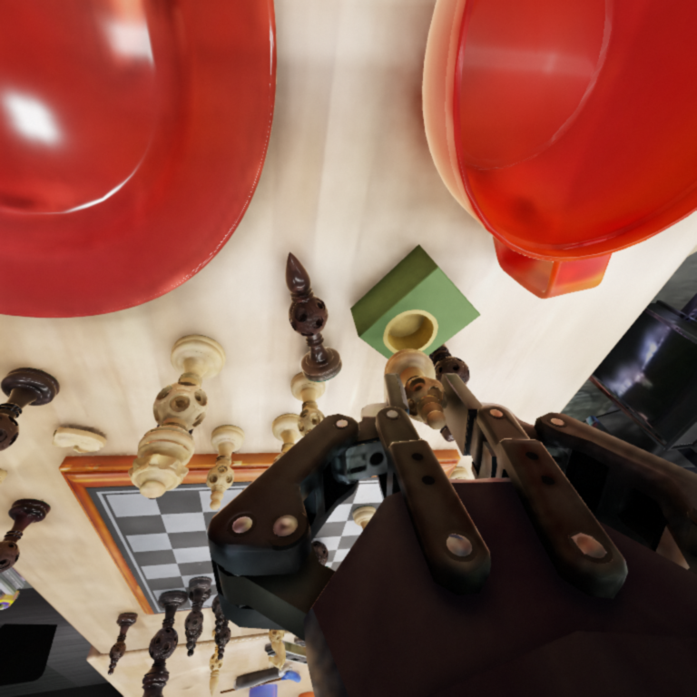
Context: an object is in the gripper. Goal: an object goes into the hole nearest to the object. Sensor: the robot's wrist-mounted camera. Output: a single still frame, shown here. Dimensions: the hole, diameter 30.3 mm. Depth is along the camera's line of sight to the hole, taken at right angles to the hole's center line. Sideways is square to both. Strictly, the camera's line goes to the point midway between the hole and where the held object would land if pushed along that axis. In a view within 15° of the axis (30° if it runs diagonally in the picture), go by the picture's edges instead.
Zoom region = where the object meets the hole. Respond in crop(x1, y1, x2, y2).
crop(290, 240, 560, 510)
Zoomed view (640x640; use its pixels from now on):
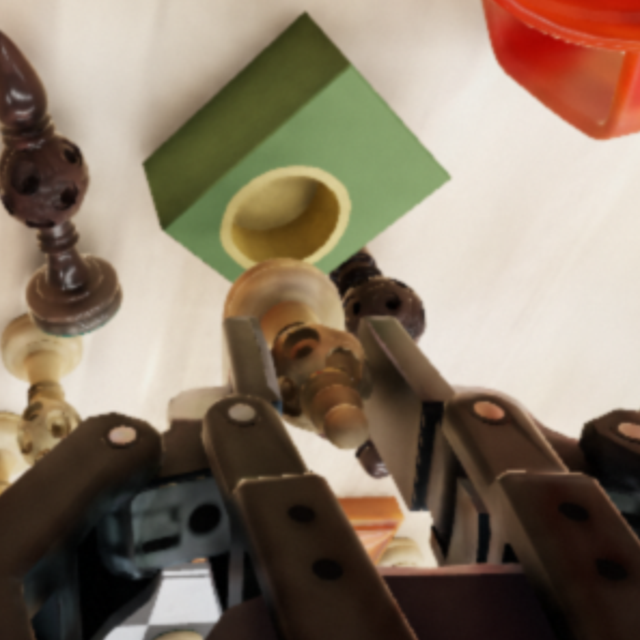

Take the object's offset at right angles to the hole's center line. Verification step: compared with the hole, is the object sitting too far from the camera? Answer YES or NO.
YES

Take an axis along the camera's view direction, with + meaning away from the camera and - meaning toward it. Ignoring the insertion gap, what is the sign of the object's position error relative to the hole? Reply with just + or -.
+

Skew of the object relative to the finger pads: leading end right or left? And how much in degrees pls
0 degrees

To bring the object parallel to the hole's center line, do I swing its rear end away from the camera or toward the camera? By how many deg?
25 degrees away

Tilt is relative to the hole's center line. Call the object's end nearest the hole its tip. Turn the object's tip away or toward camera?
toward
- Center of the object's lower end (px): (280, 313)
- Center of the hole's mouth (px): (285, 222)
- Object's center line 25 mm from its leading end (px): (300, 349)
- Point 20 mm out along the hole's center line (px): (308, 267)
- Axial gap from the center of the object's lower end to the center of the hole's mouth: 29 mm
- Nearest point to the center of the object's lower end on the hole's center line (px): (319, 289)
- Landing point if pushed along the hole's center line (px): (251, 245)
